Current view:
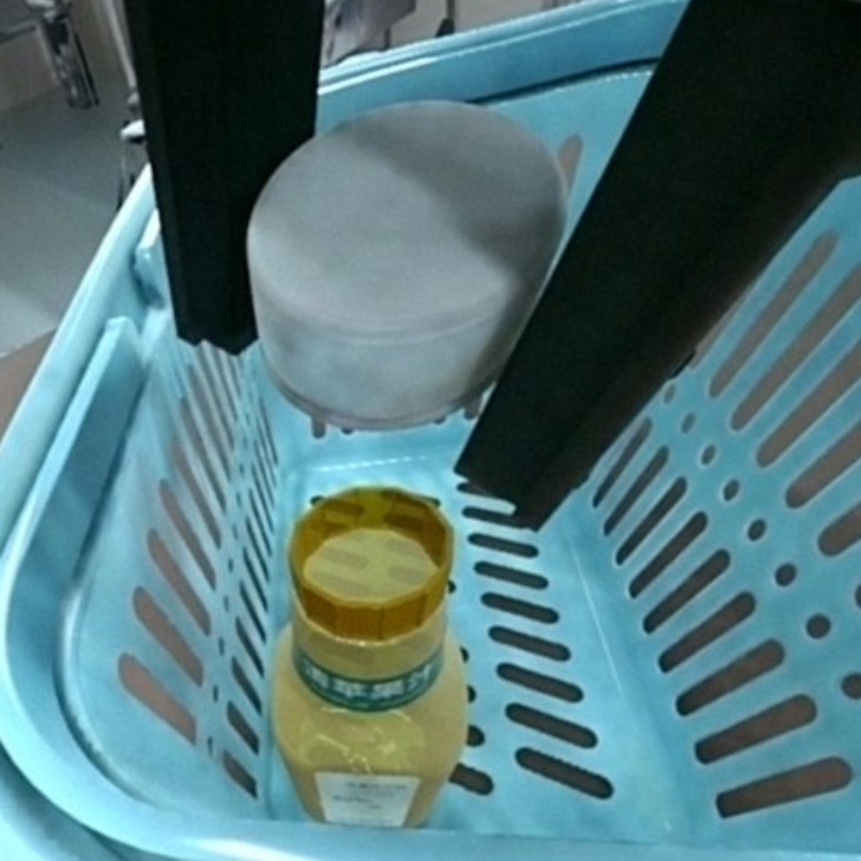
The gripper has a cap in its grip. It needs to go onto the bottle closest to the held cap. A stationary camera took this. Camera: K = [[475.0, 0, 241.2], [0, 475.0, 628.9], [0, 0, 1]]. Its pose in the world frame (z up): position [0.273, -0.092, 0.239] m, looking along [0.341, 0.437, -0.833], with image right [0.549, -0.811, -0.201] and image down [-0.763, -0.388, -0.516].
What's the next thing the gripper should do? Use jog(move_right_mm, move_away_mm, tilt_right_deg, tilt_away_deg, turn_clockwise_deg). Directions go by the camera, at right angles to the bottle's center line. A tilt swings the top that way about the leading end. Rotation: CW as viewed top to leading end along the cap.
jog(-1.2, -13.8, -4, 16, 0)

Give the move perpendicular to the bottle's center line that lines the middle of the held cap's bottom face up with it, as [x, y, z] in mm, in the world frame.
[-13.1, -4.6, 0.0]

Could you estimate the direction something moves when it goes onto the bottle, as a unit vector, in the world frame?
[0.00, 0.00, -1.00]

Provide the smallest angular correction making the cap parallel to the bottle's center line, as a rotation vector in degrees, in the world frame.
[-10, 13, 0]

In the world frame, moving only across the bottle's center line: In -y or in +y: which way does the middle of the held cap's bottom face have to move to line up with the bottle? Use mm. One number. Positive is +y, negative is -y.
-4.6

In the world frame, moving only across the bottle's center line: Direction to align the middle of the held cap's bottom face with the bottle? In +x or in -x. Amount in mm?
-x, 13.1 mm

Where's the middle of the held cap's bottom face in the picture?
(384, 325)

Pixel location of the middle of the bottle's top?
(368, 542)

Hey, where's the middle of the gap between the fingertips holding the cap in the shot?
(362, 400)

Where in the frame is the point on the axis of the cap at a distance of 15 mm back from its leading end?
(397, 223)

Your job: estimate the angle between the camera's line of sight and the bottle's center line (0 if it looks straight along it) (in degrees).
41°

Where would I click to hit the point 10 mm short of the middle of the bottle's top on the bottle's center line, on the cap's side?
(369, 506)

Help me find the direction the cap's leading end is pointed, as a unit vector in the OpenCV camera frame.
[0.17, 0.25, 0.95]

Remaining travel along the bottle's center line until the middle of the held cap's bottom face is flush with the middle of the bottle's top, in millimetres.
34.7 mm

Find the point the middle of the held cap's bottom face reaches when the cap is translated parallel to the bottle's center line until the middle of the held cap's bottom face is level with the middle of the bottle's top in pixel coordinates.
(376, 493)

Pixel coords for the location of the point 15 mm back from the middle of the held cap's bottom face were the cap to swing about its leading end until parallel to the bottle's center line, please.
(389, 205)
